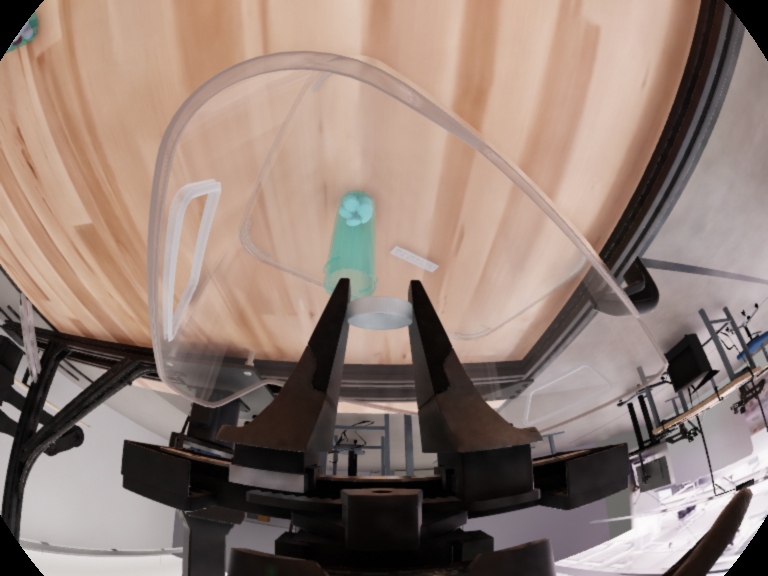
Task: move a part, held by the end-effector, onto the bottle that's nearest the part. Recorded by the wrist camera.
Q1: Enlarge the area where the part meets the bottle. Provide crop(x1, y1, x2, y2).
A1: crop(300, 240, 470, 410)
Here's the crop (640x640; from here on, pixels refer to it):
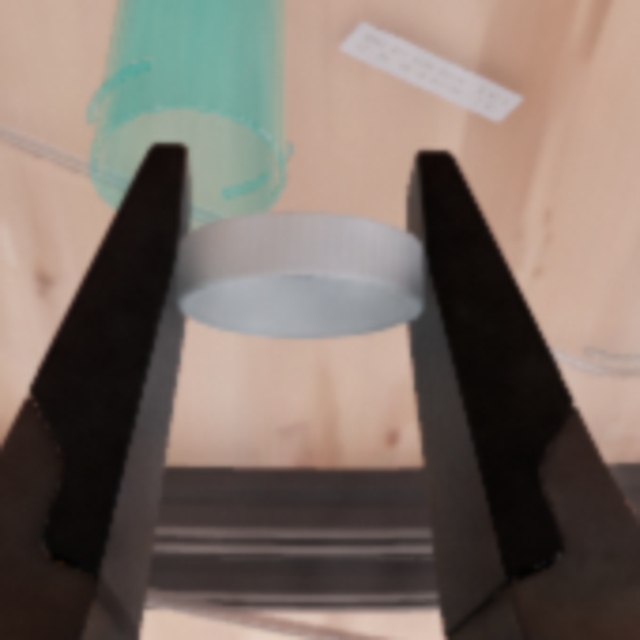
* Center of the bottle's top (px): [186, 174]
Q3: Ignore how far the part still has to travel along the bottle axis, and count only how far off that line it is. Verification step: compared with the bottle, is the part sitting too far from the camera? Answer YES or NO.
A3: NO
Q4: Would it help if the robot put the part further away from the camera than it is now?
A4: Yes
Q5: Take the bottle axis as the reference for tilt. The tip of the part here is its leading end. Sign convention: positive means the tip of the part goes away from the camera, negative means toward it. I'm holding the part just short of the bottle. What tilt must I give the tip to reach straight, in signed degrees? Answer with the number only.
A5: 19.0
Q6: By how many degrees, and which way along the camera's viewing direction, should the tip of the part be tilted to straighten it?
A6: 19.0° away from the camera
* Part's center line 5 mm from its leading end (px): [300, 296]
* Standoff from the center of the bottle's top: 11 mm
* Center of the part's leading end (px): [300, 251]
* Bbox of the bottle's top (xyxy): [88, 104, 287, 236]
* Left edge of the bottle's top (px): [87, 170]
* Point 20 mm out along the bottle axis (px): [175, 321]
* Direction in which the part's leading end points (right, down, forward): [0.01, -0.93, 0.37]
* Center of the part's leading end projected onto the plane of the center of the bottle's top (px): [300, 173]
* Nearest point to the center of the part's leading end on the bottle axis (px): [180, 252]
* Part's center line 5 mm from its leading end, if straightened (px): [300, 289]
